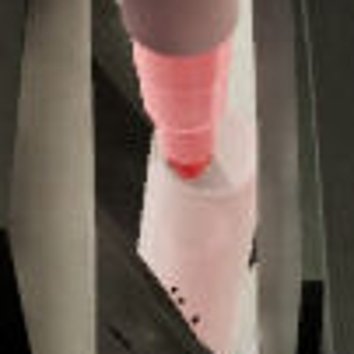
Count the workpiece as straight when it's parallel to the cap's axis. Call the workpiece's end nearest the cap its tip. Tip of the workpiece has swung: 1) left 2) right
2

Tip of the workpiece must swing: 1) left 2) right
1

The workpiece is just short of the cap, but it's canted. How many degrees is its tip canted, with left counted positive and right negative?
-6°

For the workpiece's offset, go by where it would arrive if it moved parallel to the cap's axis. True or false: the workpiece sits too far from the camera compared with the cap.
False

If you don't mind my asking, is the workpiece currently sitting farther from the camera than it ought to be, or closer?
closer

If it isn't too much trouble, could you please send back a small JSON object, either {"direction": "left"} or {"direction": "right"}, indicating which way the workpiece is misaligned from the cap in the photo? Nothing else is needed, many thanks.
{"direction": "left"}
